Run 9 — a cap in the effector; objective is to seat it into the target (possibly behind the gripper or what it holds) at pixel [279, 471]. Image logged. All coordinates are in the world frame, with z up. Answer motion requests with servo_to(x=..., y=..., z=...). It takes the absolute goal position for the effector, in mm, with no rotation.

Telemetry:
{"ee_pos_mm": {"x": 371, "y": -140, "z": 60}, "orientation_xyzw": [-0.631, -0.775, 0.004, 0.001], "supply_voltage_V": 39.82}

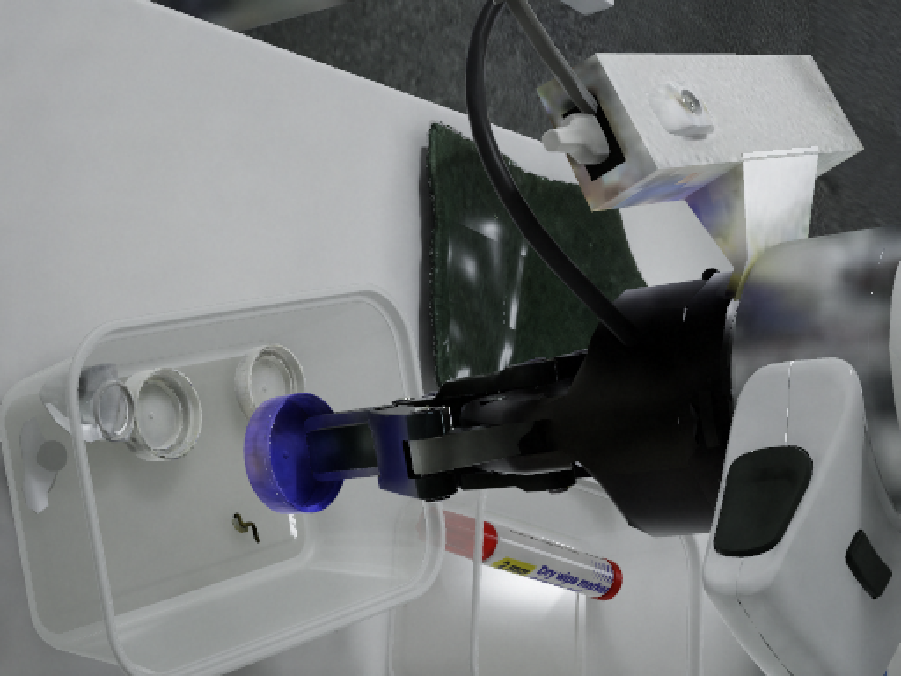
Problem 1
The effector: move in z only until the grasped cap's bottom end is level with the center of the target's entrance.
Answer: servo_to(x=371, y=-140, z=57)

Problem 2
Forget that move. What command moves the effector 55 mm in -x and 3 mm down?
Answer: servo_to(x=316, y=-140, z=57)
